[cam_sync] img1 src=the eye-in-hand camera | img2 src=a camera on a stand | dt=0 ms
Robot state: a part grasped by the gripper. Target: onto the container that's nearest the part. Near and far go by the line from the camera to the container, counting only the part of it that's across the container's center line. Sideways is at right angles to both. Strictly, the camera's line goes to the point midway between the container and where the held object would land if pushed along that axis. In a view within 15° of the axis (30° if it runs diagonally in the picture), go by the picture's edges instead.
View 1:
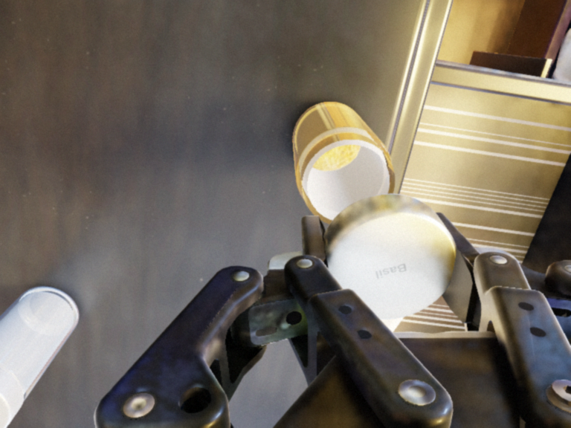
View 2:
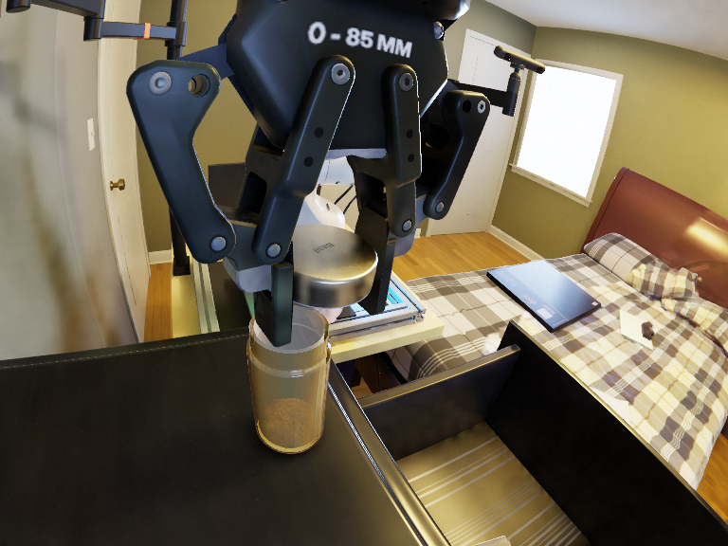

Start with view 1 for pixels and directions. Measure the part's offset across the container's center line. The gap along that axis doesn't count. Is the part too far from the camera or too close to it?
Too far from the camera, by 14 mm.

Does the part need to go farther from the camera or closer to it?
Closer to the camera, by 14 mm.

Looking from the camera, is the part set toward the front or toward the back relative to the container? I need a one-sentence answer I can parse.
It is set toward the back.

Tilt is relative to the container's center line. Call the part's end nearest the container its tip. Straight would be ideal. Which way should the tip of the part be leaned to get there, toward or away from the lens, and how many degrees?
Away from the lens, 4°

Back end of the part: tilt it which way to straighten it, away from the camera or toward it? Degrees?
Toward the camera, 4°

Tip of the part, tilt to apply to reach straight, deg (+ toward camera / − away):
-4°

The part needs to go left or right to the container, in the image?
Left
